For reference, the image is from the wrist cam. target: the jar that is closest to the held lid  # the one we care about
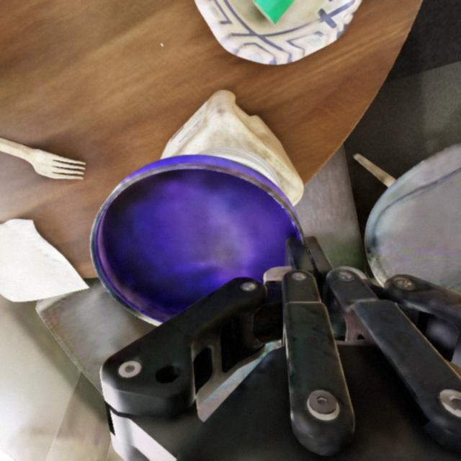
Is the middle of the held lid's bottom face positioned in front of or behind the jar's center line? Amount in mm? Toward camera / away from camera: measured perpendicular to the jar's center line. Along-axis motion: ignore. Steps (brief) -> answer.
Leading end at (200, 247), jar at (225, 212)
Gap along the axis ≈ 77.5 mm
Pushed straight on, it lands at (205, 186)
Its miss has a component of 26.5 px toward the viewer
Scale that way ≈ 1.29 px/mm
Offset = 26.5 / 1.29 = 20.5 mm
So: In front, 20.5 mm
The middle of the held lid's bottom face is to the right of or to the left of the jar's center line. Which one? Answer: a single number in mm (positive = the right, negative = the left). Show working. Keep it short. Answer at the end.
Leading end at (200, 247), jar at (225, 212)
Gap along the axis ≈ 77.5 mm
Pushed straight on, it lands at (205, 186)
Its miss has a component of 20.0 px to the left
Scale that way ≈ 1.42 px/mm
Offset = 20.0 / 1.42 = 14.1 mm
So: -14.1
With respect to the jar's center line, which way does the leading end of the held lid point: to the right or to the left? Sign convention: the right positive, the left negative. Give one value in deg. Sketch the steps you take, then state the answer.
Leading end at (200, 247)
10 mm back along its center line: (198, 260)
If it were straight, that would be at (199, 259)
The difference has a component of 1.6 px to the left
At about 2.12 px/mm, that's 1.6 / 2.12 = 0.8 mm
Its tail end leans asin(0.8 / 10) = 5° that way, so its leading end points to the right
So: 5
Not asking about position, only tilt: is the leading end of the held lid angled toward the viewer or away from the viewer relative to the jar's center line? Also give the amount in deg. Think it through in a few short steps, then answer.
Leading end at (200, 247)
10 mm back along its center line: (198, 260)
If it were straight, that would be at (199, 259)
The difference has a component of 1.5 px away from the viewer
At about 1.73 px/mm, that's 1.5 / 1.73 = 0.9 mm
Its tail end leans asin(0.9 / 10) = 5° that way, so its leading end points toward the viewer
So: Toward, 5 degrees
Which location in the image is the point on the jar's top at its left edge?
(166, 211)
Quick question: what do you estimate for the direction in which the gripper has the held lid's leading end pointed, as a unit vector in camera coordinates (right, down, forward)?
[0.05, -0.58, 0.82]
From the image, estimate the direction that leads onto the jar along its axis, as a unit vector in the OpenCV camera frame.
[-0.03, -0.51, 0.86]
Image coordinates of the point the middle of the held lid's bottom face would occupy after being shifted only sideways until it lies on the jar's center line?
(227, 280)
